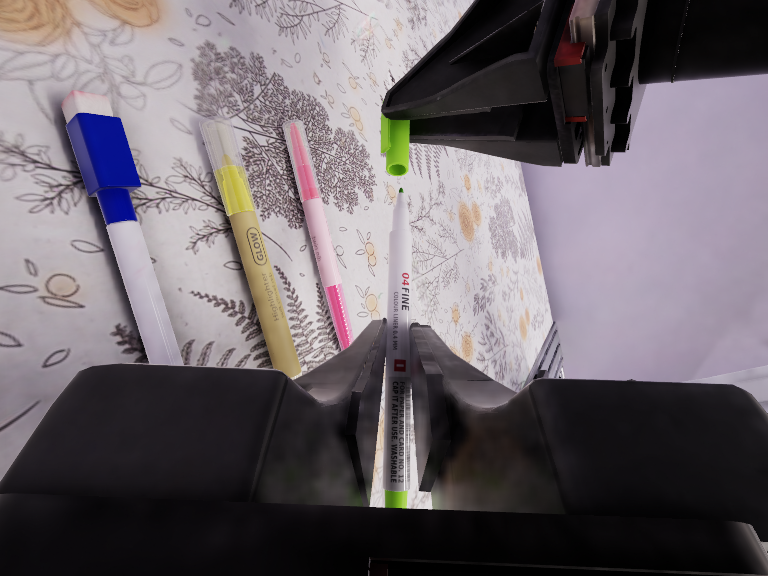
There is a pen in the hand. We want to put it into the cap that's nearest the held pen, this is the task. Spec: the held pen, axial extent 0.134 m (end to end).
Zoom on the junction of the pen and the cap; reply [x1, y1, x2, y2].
[350, 140, 460, 250]
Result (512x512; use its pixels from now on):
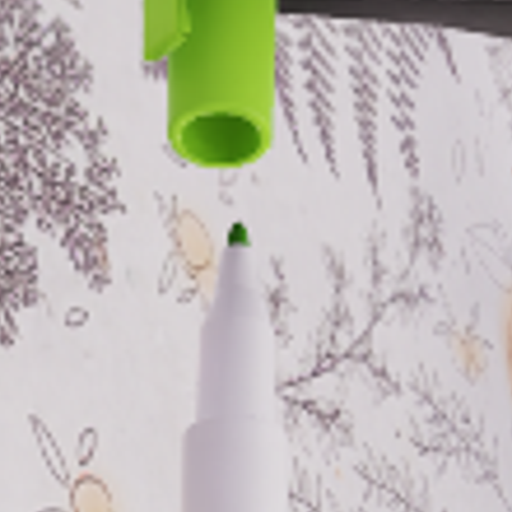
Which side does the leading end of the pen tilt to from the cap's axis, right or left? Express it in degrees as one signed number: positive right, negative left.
0
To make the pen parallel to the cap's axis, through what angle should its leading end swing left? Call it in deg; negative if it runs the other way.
0
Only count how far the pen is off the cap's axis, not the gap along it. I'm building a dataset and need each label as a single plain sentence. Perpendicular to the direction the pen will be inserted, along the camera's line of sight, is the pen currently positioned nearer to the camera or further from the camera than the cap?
It is positioned nearer to the camera.
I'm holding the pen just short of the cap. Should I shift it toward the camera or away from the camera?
I should shift it away from the camera.
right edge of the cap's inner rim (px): (260, 138)
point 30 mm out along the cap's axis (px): (213, 398)
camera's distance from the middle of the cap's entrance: 18.6 cm
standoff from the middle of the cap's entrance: 12 mm
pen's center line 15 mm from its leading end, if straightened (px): (236, 356)
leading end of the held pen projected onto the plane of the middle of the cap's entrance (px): (240, 116)
